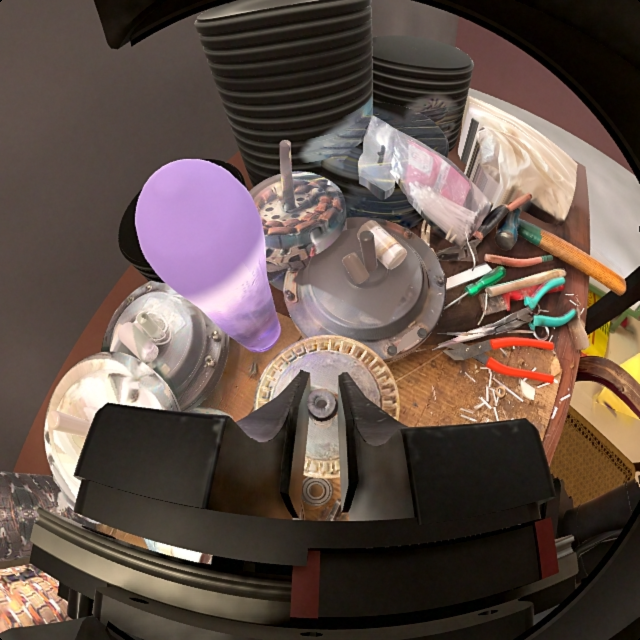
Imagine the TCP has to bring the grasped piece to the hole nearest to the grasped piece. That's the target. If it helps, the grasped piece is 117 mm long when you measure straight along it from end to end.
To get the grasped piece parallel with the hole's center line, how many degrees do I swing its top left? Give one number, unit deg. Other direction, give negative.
5
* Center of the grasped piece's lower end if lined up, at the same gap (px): [323, 401]
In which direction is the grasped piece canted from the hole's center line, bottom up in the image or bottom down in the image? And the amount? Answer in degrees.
Up, 1 degree
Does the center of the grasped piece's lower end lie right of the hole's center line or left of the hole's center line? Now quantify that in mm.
Left, 0.1 mm
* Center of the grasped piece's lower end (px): [323, 419]
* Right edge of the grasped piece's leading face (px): [332, 419]
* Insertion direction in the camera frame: [0.10, 0.39, 0.92]
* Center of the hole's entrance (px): [325, 404]
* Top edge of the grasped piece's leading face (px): [323, 411]
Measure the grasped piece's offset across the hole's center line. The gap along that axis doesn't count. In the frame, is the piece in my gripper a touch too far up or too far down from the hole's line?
down
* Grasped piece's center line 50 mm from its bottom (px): [322, 414]
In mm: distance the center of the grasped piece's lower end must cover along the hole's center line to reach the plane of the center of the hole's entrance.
Unclear from nearly end-on: about 15 to 42 mm. A look from the side would help.
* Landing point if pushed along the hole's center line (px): [325, 421]
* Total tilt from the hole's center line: 5 degrees
